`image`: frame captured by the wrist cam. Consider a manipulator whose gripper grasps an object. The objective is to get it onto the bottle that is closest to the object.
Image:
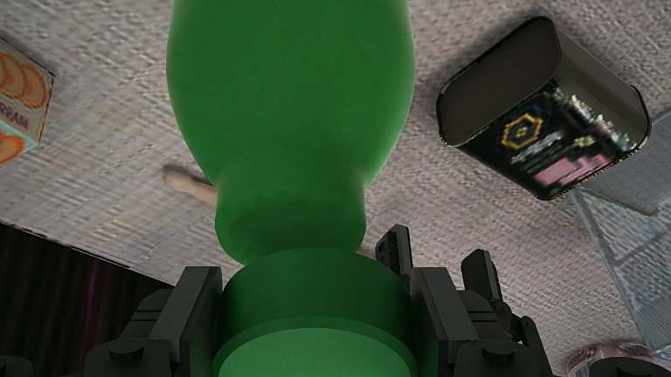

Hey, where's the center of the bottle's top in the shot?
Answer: (290, 237)
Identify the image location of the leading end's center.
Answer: (316, 311)
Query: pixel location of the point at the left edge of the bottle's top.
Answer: (215, 237)
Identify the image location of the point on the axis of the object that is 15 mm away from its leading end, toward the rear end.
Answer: (315, 373)
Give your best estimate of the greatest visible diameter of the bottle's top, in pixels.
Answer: 149 px
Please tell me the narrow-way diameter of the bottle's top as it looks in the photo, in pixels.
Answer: 82 px
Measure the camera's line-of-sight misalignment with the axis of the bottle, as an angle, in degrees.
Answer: 56 degrees
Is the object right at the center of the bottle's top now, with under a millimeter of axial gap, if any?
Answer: no
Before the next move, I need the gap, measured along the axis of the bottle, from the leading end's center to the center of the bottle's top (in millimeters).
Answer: 18 mm
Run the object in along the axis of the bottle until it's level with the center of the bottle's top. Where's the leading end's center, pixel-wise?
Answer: (315, 237)
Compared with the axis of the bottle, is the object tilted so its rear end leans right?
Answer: no
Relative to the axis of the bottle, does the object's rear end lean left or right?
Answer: left
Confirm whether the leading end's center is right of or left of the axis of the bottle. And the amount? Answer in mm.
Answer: right, 5 mm
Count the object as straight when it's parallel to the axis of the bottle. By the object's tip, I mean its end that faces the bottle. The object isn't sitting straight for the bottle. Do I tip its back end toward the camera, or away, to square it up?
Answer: Away
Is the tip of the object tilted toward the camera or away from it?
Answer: away
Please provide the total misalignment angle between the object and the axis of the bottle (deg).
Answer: 9 degrees
